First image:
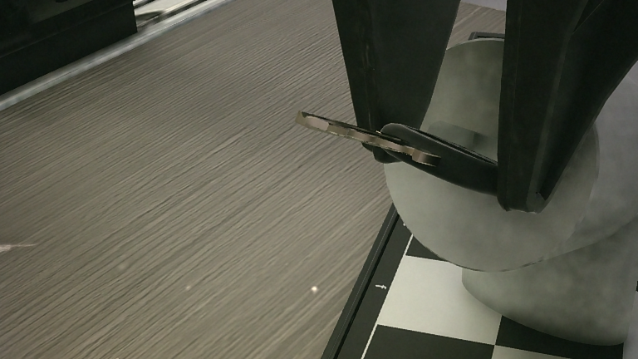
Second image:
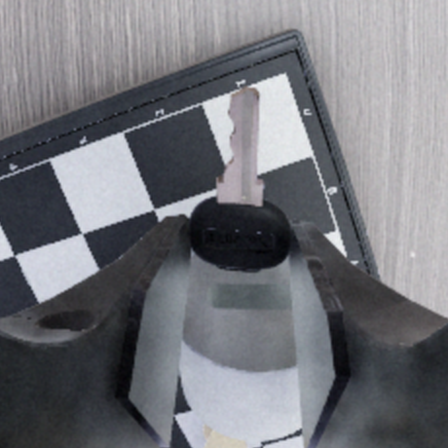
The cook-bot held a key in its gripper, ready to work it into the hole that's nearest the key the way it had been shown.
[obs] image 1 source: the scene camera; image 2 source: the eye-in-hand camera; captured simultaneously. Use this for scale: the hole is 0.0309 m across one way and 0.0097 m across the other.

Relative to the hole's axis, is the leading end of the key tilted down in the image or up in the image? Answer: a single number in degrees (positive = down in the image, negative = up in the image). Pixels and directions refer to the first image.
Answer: 9

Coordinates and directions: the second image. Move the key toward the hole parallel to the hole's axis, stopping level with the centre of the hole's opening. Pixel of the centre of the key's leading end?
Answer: (239, 295)

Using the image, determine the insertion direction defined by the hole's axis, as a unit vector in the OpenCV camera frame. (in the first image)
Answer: [0.58, -0.06, 0.81]

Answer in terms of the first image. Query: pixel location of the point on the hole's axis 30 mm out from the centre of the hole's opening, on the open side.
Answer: (418, 161)

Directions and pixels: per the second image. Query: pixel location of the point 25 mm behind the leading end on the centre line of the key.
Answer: (240, 210)

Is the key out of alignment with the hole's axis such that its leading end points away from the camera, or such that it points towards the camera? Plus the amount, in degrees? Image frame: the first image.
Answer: 3 degrees away

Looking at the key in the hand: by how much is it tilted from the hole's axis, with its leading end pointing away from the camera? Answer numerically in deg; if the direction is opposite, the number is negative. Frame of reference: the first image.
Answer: 3

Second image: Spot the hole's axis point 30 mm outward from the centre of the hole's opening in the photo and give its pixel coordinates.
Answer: (261, 226)

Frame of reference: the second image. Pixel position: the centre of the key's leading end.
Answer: (239, 264)

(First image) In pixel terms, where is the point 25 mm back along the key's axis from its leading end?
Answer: (423, 153)

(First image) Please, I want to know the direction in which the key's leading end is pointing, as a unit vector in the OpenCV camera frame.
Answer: [0.55, 0.10, 0.83]

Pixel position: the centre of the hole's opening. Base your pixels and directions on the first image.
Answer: (482, 156)

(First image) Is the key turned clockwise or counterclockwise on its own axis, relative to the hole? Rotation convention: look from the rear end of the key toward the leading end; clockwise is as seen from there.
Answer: Clockwise

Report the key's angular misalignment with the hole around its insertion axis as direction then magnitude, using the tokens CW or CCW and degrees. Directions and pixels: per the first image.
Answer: CW 5

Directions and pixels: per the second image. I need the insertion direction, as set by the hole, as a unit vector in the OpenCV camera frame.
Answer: [0.00, 0.81, 0.58]

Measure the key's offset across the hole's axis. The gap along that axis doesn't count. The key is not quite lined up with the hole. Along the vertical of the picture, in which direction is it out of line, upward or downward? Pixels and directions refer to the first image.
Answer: Downward

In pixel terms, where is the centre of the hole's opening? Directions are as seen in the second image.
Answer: (258, 296)

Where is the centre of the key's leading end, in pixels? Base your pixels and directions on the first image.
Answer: (476, 167)

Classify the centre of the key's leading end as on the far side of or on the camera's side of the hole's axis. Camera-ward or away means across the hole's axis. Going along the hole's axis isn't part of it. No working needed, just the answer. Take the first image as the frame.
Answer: Camera's side

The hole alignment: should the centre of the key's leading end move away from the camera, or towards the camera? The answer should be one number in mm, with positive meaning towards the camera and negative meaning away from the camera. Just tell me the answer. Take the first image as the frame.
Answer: -5.2

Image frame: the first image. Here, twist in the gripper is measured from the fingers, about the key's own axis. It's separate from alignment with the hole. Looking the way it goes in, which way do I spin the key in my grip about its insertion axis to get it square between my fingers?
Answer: Counterclockwise

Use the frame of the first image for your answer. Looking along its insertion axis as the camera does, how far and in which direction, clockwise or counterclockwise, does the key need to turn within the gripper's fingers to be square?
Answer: It needs to turn 5° counterclockwise in the fingers.

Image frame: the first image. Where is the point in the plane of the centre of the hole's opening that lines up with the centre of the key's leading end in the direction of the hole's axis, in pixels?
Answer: (504, 164)

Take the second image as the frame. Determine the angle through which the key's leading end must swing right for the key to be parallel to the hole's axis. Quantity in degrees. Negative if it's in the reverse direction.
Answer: 1
